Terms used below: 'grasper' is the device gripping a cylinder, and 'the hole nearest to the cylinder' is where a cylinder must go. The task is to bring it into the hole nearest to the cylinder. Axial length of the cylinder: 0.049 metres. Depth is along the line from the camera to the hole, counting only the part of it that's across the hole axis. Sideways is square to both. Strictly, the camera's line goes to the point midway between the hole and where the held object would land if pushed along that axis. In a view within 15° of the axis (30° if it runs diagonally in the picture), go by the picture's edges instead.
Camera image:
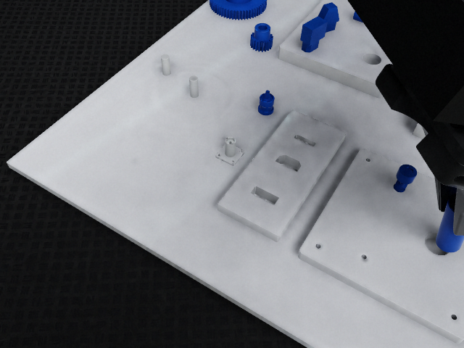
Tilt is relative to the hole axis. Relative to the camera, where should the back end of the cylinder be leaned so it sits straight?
Away from the camera
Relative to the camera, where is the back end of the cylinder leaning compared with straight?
Toward the camera
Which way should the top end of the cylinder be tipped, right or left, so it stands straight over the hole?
It should be tipped right.
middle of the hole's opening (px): [437, 243]
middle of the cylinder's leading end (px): [448, 242]
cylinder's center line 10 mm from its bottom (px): [451, 234]
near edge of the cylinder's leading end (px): [442, 250]
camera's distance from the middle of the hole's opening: 34.1 cm
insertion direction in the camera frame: [-0.02, 0.63, 0.78]
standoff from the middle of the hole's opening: 5 mm
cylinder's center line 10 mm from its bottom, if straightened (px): [454, 234]
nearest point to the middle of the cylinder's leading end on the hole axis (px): [440, 240]
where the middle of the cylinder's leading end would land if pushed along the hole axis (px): [445, 245]
